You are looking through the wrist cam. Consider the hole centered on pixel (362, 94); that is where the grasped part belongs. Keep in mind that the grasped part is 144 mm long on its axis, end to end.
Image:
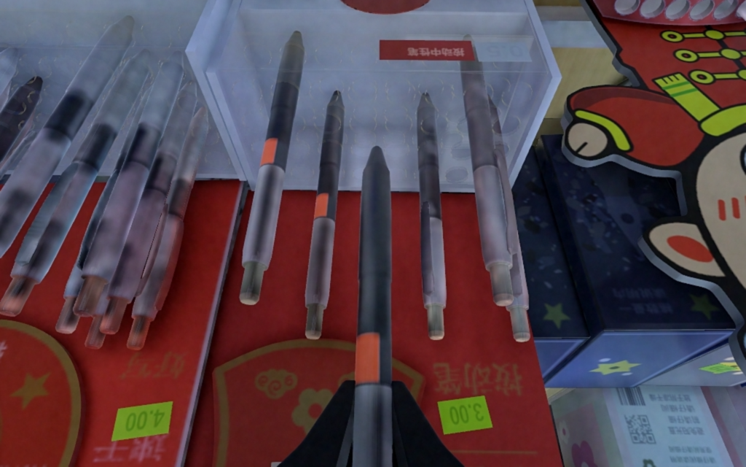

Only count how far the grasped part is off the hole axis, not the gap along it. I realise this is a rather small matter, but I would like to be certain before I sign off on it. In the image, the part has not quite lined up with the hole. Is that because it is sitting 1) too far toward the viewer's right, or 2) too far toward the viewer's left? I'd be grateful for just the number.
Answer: 1

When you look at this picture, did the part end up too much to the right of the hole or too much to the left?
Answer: right

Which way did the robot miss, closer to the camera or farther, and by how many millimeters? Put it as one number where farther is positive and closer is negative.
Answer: -3.2 mm

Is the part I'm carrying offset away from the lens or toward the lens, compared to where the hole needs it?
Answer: It's offset toward the lens.
